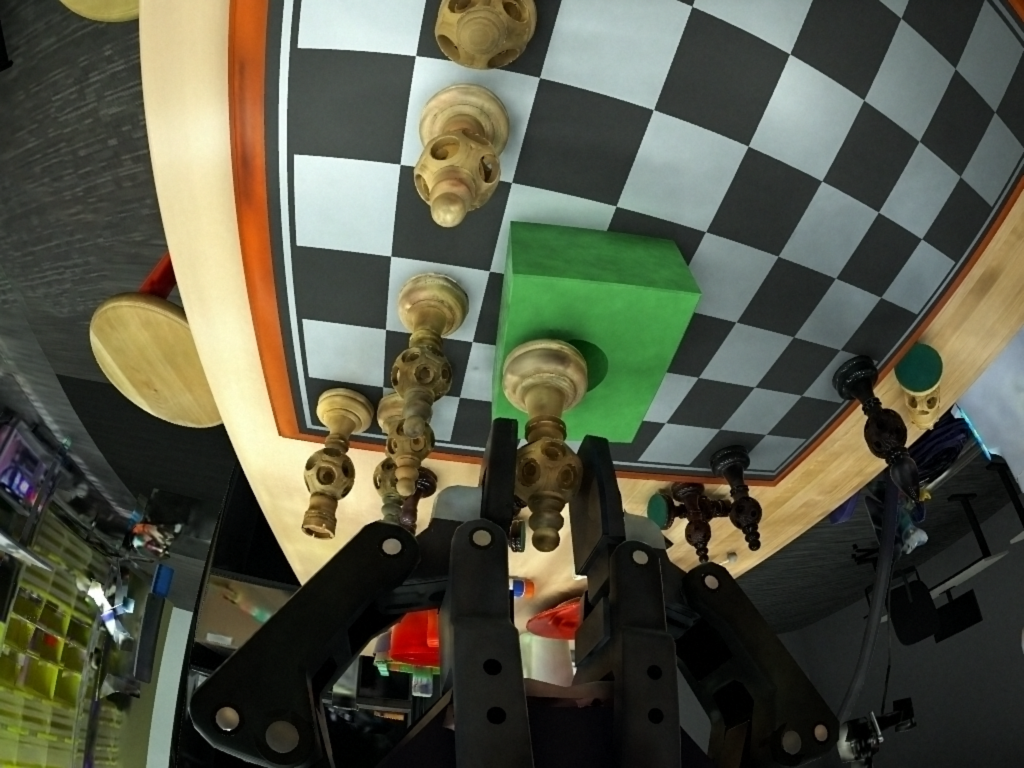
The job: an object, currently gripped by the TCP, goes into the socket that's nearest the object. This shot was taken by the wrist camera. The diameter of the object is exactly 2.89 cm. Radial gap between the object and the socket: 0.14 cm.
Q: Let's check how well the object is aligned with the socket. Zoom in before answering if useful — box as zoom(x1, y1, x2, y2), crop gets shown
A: zoom(310, 270, 760, 720)
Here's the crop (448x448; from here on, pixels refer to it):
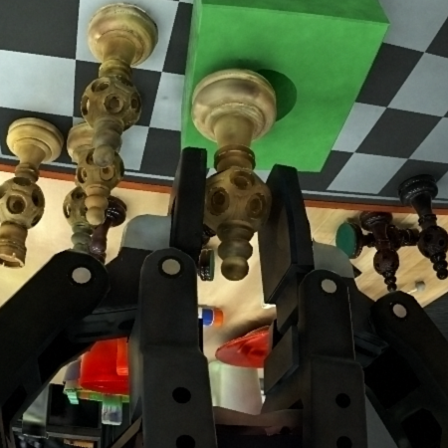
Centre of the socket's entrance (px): [255, 99]
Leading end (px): [234, 97]
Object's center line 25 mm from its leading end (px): [235, 153]
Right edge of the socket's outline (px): [297, 94]
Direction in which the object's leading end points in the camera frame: [0.03, -0.71, 0.70]
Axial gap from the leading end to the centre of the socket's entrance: 8.8 mm
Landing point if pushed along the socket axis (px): [232, 80]
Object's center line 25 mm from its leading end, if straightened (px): [239, 155]
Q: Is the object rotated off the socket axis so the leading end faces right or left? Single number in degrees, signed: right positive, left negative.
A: 3
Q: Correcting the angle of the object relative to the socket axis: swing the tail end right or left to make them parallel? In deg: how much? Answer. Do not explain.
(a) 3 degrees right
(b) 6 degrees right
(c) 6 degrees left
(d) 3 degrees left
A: a
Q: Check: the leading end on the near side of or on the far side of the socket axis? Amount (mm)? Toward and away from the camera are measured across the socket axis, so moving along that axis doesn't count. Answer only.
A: 11.6 mm to the near side
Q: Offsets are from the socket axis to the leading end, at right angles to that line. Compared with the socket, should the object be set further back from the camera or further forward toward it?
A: Further back
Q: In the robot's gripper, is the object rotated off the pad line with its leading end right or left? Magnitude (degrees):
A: 1 degree left
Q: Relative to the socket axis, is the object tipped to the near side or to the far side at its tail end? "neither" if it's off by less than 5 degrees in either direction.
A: neither
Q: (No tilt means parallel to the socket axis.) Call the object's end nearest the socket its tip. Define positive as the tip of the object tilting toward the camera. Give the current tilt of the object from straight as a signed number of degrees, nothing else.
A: -3
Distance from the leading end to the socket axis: 13.9 mm
